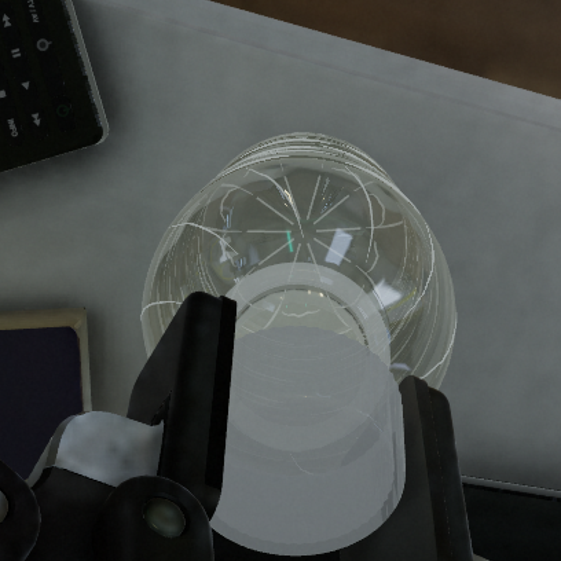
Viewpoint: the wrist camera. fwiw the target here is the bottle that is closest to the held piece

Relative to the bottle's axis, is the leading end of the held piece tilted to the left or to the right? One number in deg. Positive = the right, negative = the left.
0
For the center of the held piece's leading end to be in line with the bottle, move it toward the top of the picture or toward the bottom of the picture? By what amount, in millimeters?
2 mm down
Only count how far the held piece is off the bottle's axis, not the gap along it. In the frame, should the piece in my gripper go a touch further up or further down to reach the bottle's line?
down
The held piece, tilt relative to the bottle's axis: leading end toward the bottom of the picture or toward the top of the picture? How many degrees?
28 degrees up
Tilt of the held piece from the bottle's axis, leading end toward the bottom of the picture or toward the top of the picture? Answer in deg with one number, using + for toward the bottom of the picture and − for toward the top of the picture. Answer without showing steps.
-28
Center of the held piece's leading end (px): [295, 408]
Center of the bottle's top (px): [295, 377]
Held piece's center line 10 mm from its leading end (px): [294, 462]
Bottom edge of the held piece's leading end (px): [296, 484]
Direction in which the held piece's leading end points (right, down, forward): [0.01, -0.48, 0.88]
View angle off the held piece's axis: 43 degrees
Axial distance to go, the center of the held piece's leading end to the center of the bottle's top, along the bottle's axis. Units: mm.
Unclear from nearly end-on: roughly 11 to 32 mm. A side view would help.
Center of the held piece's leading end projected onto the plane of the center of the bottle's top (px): [298, 364]
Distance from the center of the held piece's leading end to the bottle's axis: 2 mm
